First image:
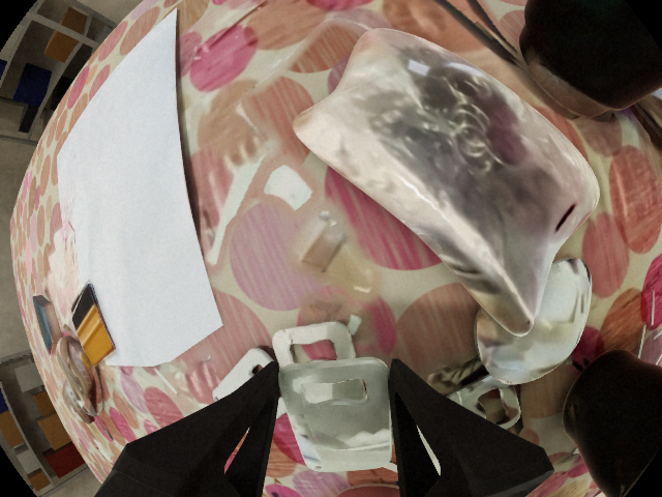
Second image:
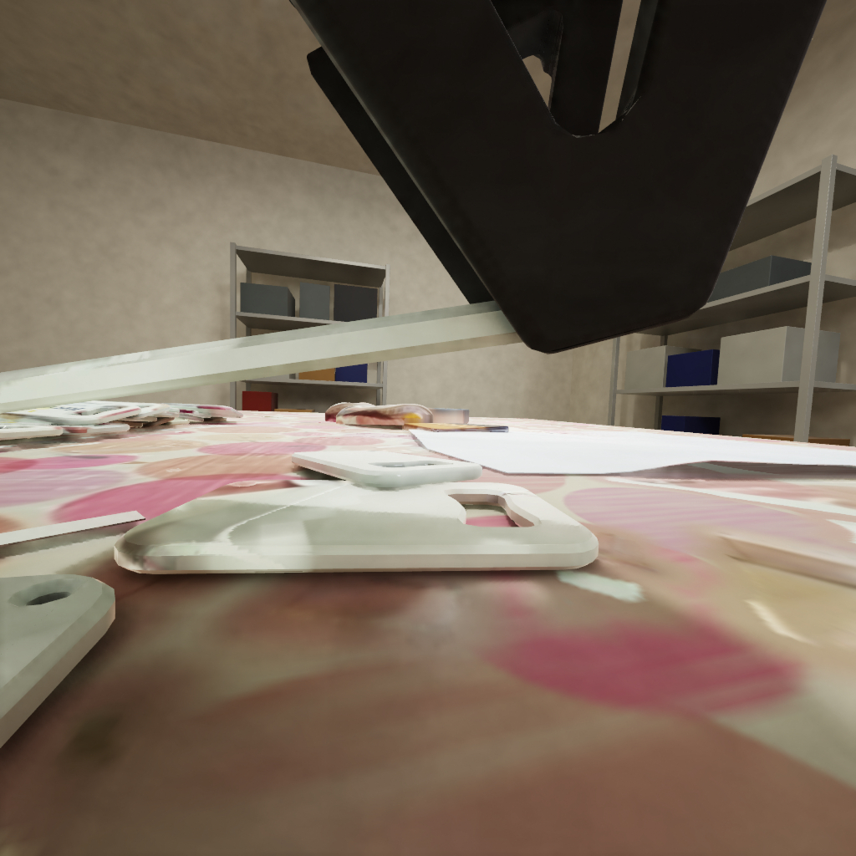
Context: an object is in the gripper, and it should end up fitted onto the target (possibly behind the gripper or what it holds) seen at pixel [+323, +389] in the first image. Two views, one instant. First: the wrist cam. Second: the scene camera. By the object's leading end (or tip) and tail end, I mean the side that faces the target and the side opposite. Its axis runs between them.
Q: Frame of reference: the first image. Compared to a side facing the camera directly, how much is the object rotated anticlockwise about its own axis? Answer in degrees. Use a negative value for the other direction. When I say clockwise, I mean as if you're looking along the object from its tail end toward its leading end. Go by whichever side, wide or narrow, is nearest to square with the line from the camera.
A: 7.2
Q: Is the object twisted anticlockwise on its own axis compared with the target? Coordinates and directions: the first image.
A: no
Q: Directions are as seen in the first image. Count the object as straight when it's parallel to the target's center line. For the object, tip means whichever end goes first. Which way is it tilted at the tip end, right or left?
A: left
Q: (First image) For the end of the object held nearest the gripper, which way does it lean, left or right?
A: right
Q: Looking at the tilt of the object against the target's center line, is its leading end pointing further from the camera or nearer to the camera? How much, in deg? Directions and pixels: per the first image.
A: 4.3° nearer
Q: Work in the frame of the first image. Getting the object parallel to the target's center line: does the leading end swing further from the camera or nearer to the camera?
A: further
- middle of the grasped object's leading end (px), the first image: (341, 424)
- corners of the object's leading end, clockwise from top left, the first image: (274, 362), (387, 352), (390, 461), (309, 467)
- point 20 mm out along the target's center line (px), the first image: (313, 407)
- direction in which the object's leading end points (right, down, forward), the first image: [0.04, -0.18, 0.98]
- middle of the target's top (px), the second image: (378, 503)
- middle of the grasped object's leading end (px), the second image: (347, 363)
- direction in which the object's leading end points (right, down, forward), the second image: [0.13, 0.97, 0.22]
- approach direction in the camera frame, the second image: [-0.03, 1.00, 0.06]
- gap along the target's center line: 29.4 mm
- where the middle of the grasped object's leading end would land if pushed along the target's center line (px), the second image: (343, 529)
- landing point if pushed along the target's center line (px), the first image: (351, 394)
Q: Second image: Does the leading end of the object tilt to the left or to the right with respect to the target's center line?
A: right
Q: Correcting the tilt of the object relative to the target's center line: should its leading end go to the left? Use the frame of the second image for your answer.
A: yes
